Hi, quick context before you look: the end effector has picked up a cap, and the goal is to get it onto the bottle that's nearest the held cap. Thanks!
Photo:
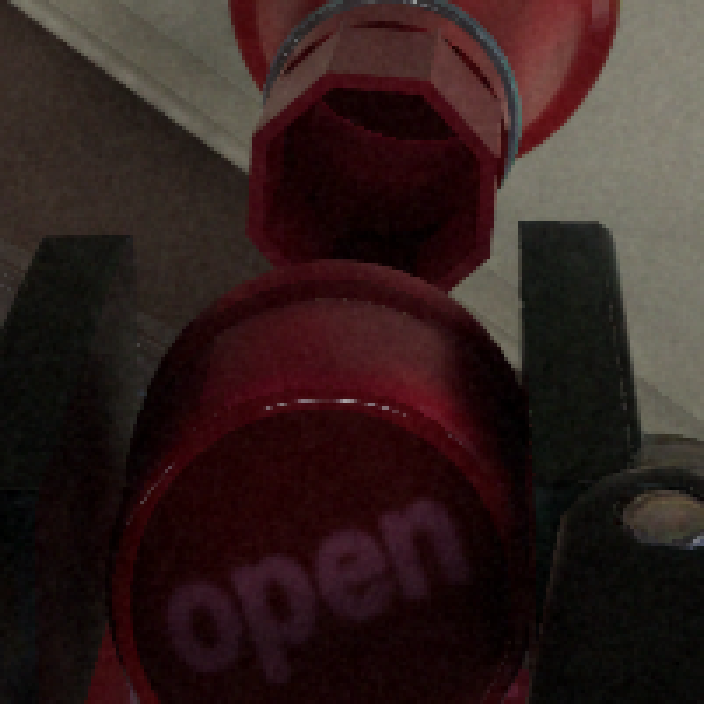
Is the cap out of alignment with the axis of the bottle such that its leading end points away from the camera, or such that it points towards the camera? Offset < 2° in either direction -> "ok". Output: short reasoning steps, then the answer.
If it were straight, the cap would be seen about 30° from end-on
It's seen about 27° from end-on
Its tail end leans 30 - 27 = 3° towards the camera, so its leading end points away from the camera
So: away
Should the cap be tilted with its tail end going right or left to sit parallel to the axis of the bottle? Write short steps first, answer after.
Leading end at (334, 461)
10 mm back along its center line: (326, 535)
If it were straight, that would be at (316, 543)
The difference has a component of 8.5 px right
At about 14.83 px/mm, that's 8.5 / 14.83 = 0.6 mm
Its tail end leans asin(0.6 / 10) = 3° that way, so its leading end points left
So: left
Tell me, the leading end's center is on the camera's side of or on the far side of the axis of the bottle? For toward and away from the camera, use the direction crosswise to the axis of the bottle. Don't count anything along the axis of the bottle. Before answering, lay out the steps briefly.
Leading end at (334, 461), bottle at (370, 196)
Gap along the axis ≈ 37.0 mm
Pushed straight on, it lands at (383, 236)
Its miss has a component of 35.6 px away from the camera
Scale that way ≈ 10.73 px/mm
Offset = 35.6 / 10.73 = 3.3 mm
So: far side
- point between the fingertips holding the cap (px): (341, 373)
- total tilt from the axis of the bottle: 5°
